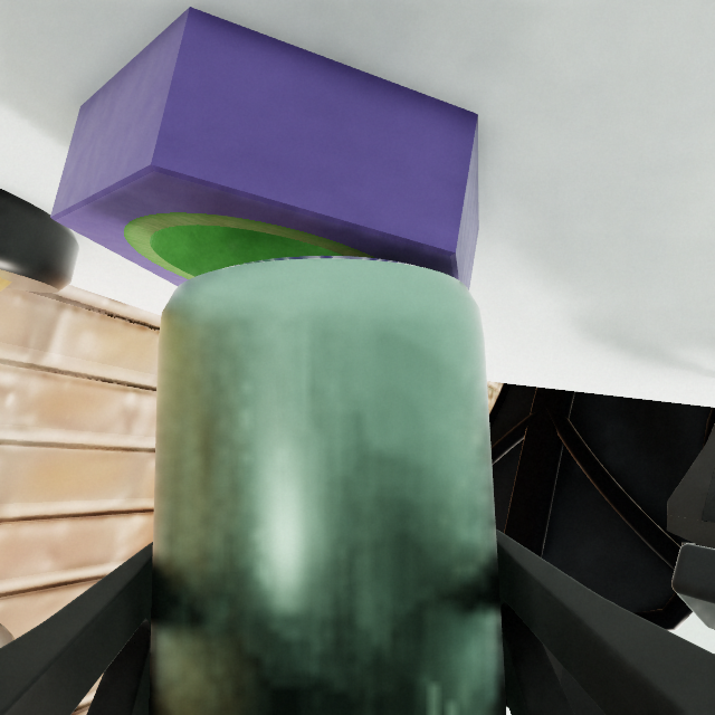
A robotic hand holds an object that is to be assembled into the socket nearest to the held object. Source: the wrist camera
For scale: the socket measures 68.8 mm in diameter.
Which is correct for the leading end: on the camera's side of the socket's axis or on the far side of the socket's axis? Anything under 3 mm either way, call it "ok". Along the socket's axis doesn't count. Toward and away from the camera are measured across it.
Camera's side
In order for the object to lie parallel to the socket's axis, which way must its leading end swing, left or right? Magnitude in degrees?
Right, 12°
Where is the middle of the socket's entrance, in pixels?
(278, 277)
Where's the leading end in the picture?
(323, 295)
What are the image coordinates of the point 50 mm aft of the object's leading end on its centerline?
(328, 536)
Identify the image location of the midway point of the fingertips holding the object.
(328, 558)
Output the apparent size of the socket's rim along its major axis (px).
255 px
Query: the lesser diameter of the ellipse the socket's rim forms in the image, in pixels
65 px
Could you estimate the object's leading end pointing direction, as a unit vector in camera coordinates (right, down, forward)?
[-0.03, -0.99, 0.13]
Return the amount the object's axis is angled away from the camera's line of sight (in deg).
76°
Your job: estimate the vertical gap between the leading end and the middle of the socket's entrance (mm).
10.8 mm
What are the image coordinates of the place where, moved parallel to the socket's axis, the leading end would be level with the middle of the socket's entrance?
(332, 247)
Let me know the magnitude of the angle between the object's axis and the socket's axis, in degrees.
12°
